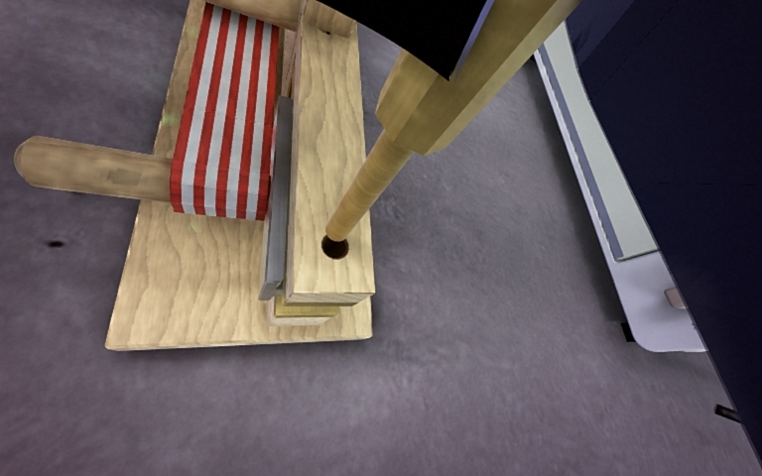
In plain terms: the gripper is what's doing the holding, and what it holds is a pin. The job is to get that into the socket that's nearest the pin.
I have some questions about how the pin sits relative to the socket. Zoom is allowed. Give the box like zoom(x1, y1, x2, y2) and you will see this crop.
zoom(270, 170, 370, 270)
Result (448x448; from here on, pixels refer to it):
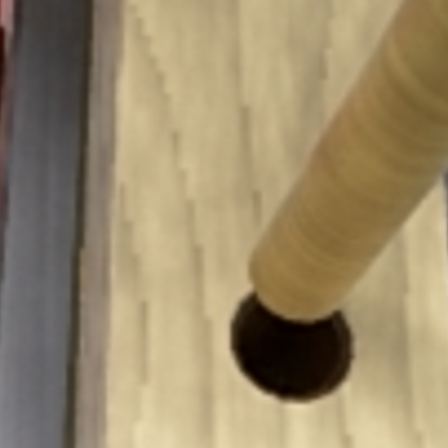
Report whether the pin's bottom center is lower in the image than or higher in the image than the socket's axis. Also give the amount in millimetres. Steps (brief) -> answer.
Bottom at (292, 282), socket at (293, 340)
Gap along the axis ≈ 3.5 mm
Pushed straight in, it lands at (276, 304)
Its miss has a component of 32.6 px up in the image
Scale that way ≈ 15.11 px/mm
Offset = 32.6 / 15.11 = 2.2 mm
Final answer: higher, 2.2 mm
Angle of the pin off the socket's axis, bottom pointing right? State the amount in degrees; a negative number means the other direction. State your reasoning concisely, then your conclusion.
Bottom at (292, 282)
20 mm back along its center line: (406, 118)
If it were straight, that would be at (414, 118)
The difference has a component of 8.3 px left
At about 20.54 px/mm, that's 8.3 / 20.54 = 0.4 mm
Its upper end leans asin(0.4 / 20) = 1° that way, so its bottom points right
Final answer: +1
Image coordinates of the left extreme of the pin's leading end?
(242, 274)
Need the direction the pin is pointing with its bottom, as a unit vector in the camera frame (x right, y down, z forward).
[-0.39, 0.37, 0.84]
